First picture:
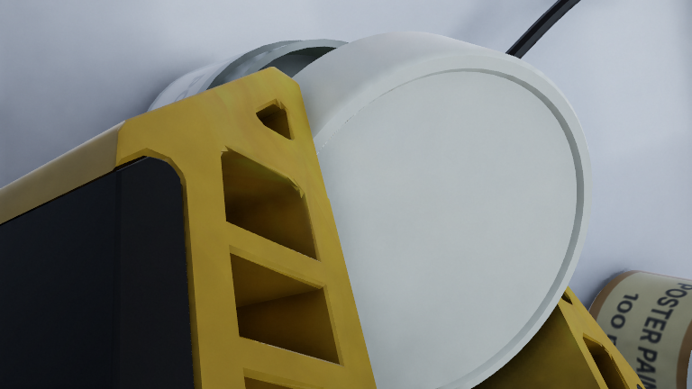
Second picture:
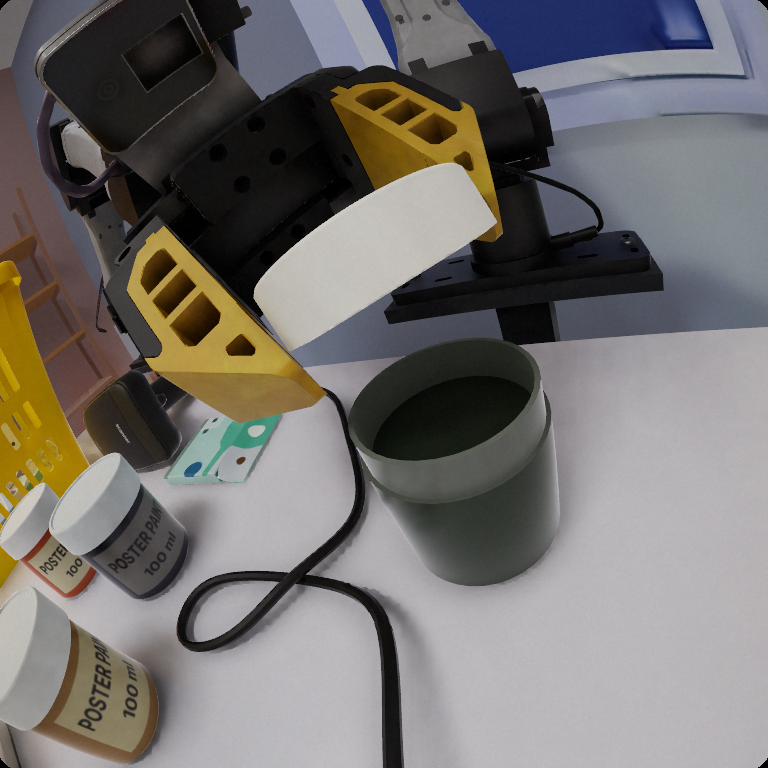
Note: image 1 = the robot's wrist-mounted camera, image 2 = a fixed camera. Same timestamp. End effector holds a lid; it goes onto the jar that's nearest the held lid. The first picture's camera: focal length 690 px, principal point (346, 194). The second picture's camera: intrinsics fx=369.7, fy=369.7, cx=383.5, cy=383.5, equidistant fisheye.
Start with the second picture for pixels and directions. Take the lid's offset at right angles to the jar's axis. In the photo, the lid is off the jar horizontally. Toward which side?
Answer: The left side
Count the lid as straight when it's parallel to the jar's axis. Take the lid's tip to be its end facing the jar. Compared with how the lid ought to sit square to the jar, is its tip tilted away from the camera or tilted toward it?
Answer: Toward it
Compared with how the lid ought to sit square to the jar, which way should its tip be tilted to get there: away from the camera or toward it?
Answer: Away from the camera
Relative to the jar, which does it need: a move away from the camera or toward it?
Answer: toward
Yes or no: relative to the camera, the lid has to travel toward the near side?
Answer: Yes
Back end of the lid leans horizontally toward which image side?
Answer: Left
